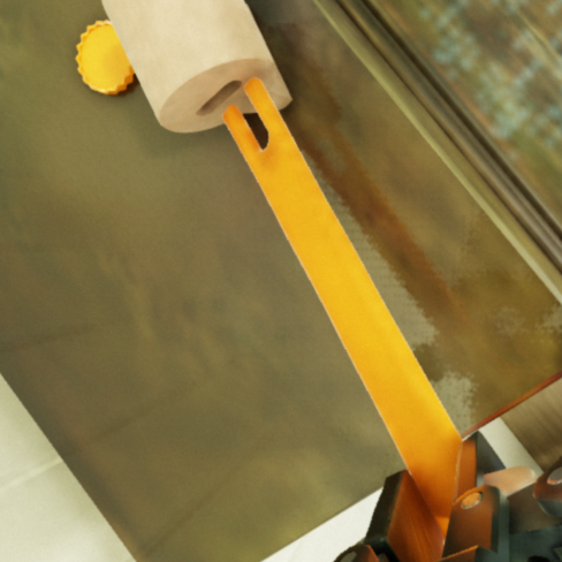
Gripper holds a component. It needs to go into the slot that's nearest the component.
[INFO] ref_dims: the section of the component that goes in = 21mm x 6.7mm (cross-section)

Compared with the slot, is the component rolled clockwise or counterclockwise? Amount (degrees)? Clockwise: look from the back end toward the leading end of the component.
0°
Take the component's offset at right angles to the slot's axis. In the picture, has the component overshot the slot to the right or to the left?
It has overshot to the right.
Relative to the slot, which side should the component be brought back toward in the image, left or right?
Left
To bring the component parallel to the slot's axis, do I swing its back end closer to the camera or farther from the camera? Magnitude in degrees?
farther, 15°
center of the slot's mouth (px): (219, 98)
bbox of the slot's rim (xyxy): [196, 80, 241, 115]
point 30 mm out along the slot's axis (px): (254, 171)
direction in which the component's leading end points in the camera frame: [-0.45, -0.85, 0.25]
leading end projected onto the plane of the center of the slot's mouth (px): (235, 87)
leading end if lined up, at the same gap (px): (223, 107)
